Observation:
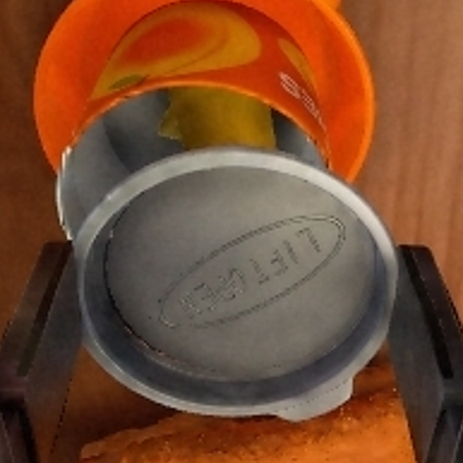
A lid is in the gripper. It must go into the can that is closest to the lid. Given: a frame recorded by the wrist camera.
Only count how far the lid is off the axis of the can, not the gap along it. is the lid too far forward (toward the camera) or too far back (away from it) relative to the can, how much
too far back, 3 mm
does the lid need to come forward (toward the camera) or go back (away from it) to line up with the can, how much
forward, 3 mm
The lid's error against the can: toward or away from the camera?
Away
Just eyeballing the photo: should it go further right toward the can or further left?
It should go further left.
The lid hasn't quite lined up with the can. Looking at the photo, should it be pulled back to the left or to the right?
It should be pulled back to the left.
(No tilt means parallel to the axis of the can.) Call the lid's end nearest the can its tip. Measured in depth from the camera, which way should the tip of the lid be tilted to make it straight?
Toward the camera
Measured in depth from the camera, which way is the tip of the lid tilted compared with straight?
Away from the camera
